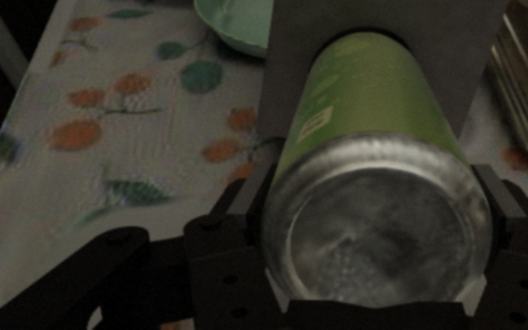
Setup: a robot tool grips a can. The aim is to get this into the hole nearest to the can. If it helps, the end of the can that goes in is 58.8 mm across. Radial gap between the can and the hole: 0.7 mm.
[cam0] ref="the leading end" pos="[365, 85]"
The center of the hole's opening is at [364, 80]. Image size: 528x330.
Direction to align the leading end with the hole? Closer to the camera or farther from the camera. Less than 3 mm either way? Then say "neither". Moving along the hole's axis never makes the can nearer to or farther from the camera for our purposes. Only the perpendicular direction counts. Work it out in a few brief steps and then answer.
Leading end at [365, 85], hole at [364, 80]
Gap along the axis ≈ 5.7 mm
Pushed straight in, it lands at [363, 80]
Its miss has a component of 0.3 px closer to the camera
Scale that way ≈ 1.7 px/mm
Offset = 0.3 / 1.7 = 0.2 mm
Answer: neither
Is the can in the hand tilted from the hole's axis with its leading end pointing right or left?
Right
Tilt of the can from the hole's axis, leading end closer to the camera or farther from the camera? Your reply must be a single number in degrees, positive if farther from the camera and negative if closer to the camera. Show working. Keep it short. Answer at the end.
If it were straight, the can would be seen about 26° from end-on
It's seen about 16° from end-on
Its rear end leans 26 - 16 = 10° closer to the camera, so its leading end points farther from the camera
Answer: +10
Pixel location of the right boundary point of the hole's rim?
[418, 64]
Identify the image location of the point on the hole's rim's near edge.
[349, 28]
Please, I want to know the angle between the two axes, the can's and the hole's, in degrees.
12
